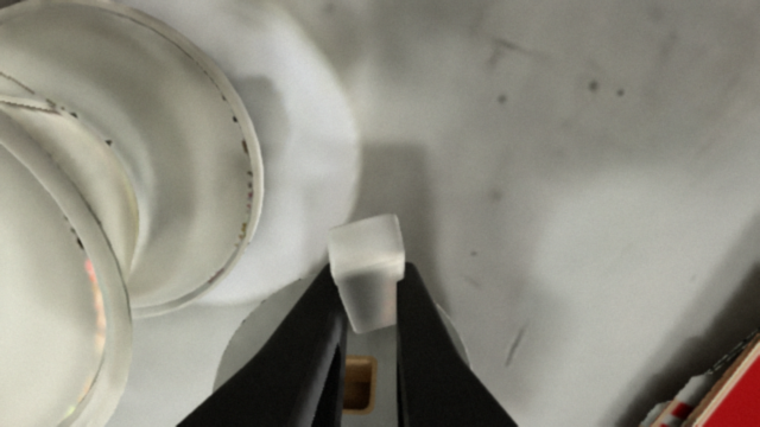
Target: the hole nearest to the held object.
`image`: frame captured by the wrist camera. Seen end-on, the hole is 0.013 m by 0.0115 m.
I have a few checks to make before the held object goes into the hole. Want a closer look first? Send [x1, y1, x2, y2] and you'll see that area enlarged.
[250, 160, 490, 400]
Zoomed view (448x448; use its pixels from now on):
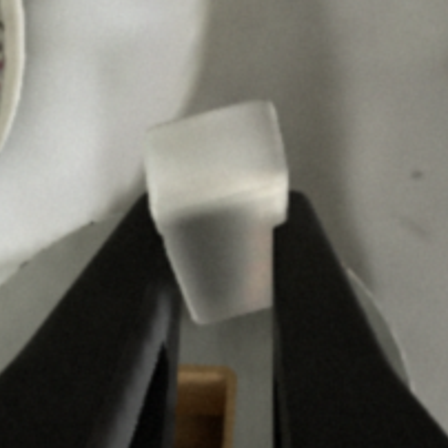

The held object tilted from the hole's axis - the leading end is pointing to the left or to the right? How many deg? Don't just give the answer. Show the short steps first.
Leading end at (229, 281)
20 mm back along its center line: (214, 189)
If it were straight, that would be at (215, 190)
The difference has a component of 1.0 px to the left
At about 10.8 px/mm, that's 1.0 / 10.8 = 0.1 mm
Its rear end leans asin(0.1 / 20) = 0° that way
Answer: 0°

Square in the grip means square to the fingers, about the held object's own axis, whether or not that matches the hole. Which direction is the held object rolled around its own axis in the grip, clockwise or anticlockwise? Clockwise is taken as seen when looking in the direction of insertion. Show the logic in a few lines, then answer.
Across its leading end, its midline runs from (187, 289) to (270, 274)
Square in the fingers, that would run from (186, 281) to (271, 281)
So it's rolled about 11° anticlockwise
Answer: Anticlockwise

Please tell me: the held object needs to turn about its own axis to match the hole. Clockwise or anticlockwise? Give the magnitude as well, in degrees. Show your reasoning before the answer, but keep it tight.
Across its leading end, its midline runs from (187, 289) to (270, 274)
Matched to the hole, that would run from (186, 280) to (271, 282)
So it's rolled about 13° anticlockwise
Answer: Clockwise, 13°

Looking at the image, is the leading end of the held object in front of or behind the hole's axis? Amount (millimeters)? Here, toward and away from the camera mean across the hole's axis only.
Behind, 6.1 mm

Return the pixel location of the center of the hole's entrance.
(171, 418)

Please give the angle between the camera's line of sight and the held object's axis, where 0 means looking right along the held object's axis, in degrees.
25°

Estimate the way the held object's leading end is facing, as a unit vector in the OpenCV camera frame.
[0.06, 0.57, 0.82]

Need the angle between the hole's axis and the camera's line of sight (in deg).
19°

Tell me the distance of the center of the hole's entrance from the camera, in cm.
13.1 cm

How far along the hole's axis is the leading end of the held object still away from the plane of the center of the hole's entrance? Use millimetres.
20.3 mm

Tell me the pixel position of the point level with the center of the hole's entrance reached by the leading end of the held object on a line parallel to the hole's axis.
(239, 350)
